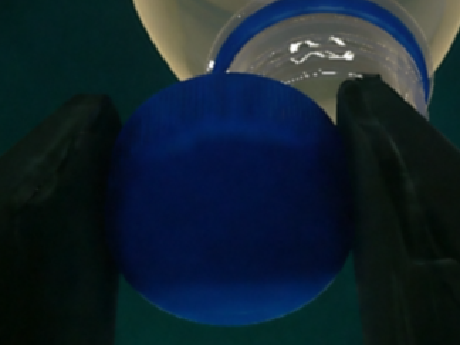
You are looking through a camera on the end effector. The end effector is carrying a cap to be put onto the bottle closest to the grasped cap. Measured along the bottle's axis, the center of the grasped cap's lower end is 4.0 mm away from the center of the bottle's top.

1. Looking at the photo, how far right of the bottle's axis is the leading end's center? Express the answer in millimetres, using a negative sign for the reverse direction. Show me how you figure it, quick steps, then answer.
Leading end at (229, 176), bottle at (327, 150)
Gap along the axis ≈ 4.0 mm
Pushed straight on, it lands at (229, 158)
Its miss has a component of 98.3 px left
Scale that way ≈ 7.71 px/mm
Offset = 98.3 / 7.71 = 12.7 mm
Answer: -12.7

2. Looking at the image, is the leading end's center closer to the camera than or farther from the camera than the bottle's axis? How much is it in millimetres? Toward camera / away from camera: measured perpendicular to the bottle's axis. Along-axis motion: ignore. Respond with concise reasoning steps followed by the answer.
Leading end at (229, 176), bottle at (327, 150)
Gap along the axis ≈ 4.0 mm
Pushed straight on, it lands at (229, 158)
Its miss has a component of 1.4 px farther from the camera
Scale that way ≈ 6.24 px/mm
Offset = 1.4 / 6.24 = 0.2 mm
Answer: Farther, 0.2 mm

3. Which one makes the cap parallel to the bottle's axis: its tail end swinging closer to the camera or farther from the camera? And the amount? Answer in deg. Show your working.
Leading end at (229, 176)
10 mm back along its center line: (230, 223)
If it were straight, that would be at (229, 226)
The difference has a component of 3.1 px closer to the camera
At about 6.47 px/mm, that's 3.1 / 6.47 = 0.5 mm
Its tail end leans asin(0.5 / 10) = 3° that way, so its leading end points farther from the camera
Answer: Farther, 3 deg

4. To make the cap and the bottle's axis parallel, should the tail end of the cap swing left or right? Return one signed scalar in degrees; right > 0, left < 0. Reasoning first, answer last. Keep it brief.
Leading end at (229, 176)
10 mm back along its center line: (230, 223)
If it were straight, that would be at (229, 226)
The difference has a component of 1.3 px right
At about 8.35 px/mm, that's 1.3 / 8.35 = 0.2 mm
Its tail end leans asin(0.2 / 10) = 1° that way, so its leading end points left
Answer: -1
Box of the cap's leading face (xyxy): [109, 71, 348, 269]
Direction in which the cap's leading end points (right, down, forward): [0.00, -0.55, 0.84]
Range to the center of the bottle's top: 13.9 cm
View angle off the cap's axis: 34 deg
